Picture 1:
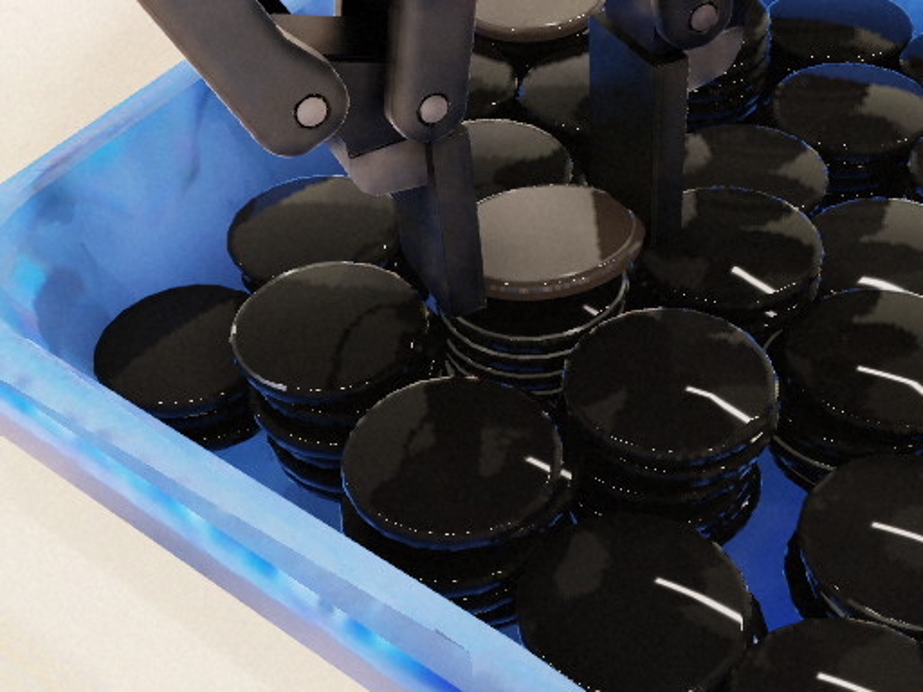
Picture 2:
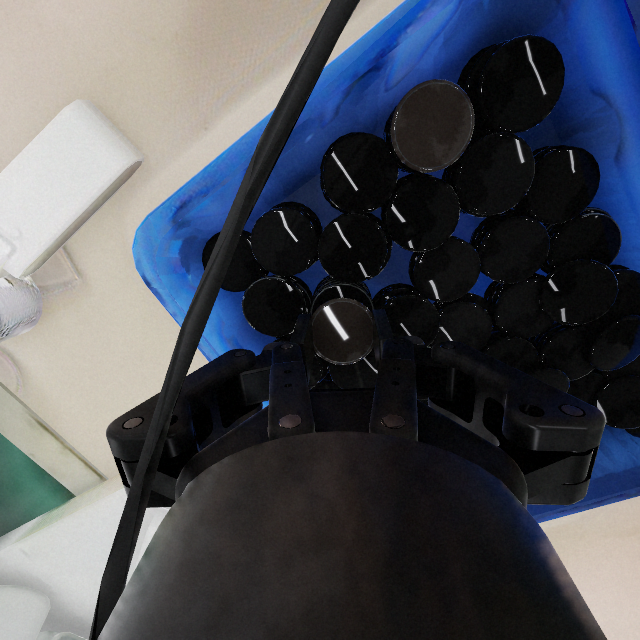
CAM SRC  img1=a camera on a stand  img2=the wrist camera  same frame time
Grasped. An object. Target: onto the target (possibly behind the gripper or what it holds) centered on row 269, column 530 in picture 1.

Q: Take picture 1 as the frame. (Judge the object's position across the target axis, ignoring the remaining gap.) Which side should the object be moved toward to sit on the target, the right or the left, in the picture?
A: left

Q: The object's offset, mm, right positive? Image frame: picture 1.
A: 2 mm

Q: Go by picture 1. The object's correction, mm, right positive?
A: -2 mm

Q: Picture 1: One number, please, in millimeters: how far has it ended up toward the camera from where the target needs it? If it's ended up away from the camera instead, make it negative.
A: +5 mm

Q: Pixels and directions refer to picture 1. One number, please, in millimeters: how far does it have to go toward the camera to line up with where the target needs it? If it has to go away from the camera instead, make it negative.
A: -5 mm

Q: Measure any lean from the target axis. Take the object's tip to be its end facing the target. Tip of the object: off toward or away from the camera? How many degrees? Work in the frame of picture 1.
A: Toward, 9°

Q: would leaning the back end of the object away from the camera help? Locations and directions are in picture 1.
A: no

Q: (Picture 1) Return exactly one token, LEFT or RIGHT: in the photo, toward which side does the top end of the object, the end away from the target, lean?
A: LEFT

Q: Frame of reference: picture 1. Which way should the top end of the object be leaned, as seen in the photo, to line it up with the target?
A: Right

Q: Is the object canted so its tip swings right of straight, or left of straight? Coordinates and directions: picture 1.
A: Right
